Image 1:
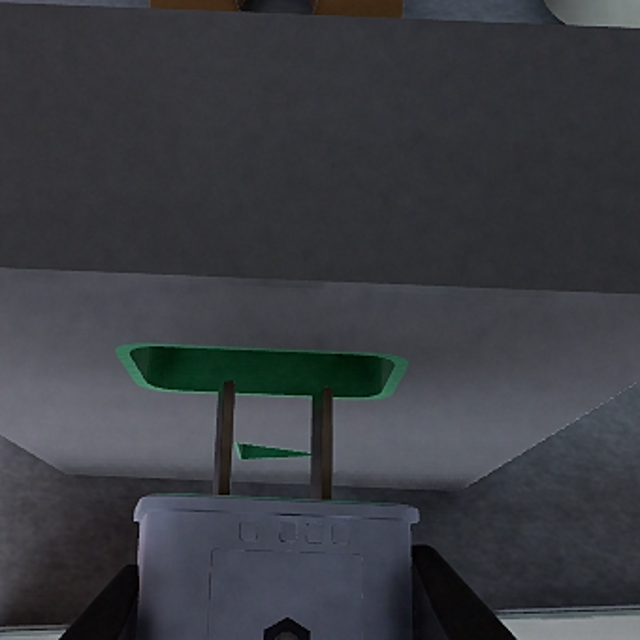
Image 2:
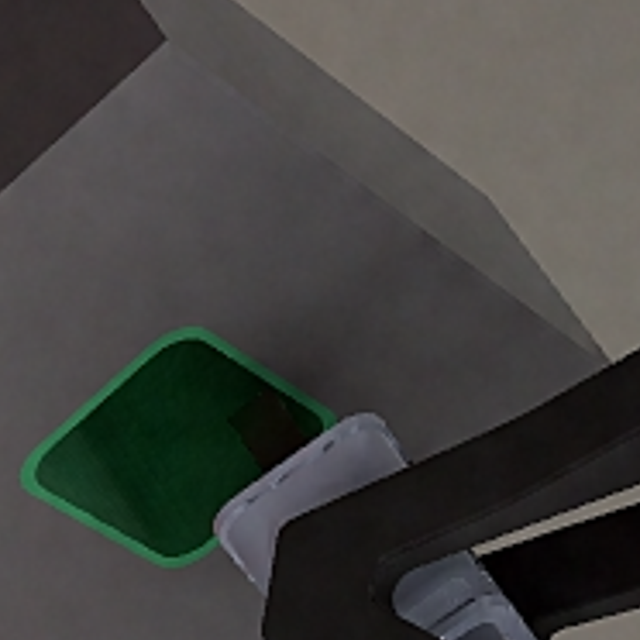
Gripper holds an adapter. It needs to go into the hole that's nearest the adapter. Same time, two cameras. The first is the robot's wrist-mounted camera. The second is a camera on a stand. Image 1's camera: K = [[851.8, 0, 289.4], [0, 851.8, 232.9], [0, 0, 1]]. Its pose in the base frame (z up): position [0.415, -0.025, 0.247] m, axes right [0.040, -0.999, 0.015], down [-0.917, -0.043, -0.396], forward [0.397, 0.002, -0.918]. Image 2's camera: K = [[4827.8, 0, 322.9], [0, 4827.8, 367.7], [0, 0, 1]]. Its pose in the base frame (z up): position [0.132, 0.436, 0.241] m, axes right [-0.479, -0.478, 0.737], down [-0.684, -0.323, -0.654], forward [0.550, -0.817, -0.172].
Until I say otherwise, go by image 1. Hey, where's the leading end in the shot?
[274, 388]
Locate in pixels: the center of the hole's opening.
[263, 374]
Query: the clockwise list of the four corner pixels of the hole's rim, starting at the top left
[123, 344], [399, 356], [378, 399], [150, 389]
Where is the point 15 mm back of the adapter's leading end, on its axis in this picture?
[271, 505]
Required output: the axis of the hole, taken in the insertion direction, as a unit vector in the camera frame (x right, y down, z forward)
[0.04, -0.92, 0.40]
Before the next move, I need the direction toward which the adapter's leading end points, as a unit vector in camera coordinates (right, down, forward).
[0.02, -0.92, 0.40]
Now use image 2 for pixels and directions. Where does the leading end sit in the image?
[267, 427]
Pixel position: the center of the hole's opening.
[182, 450]
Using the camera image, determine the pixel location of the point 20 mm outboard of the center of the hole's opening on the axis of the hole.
[262, 571]
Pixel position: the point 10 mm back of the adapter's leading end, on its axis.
[309, 487]
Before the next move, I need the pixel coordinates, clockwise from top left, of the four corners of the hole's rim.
[19, 475], [184, 327], [337, 427], [180, 566]
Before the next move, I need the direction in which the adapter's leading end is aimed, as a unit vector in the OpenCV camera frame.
[-0.49, -0.69, 0.54]
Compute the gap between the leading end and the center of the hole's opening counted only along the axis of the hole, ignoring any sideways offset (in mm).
4
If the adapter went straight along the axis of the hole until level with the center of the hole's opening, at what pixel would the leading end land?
[250, 402]
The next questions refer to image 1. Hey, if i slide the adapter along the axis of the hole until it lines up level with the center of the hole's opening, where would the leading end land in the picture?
[276, 357]
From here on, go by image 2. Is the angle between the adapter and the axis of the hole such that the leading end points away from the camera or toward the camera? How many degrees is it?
1 deg toward
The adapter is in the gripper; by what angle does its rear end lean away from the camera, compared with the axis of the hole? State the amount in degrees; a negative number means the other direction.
1
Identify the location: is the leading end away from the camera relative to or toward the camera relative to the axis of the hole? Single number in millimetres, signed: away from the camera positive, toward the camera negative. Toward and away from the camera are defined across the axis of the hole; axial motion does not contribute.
0
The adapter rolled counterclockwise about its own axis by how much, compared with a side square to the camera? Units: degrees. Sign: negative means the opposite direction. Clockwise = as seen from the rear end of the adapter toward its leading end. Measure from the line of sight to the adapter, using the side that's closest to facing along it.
2
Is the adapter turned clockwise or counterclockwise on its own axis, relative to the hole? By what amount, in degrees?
11 deg clockwise
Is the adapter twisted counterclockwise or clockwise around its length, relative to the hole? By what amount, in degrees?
11 deg clockwise
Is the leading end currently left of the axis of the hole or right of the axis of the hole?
Right
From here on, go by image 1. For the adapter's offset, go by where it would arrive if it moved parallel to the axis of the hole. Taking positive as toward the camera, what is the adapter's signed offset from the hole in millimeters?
+10 mm
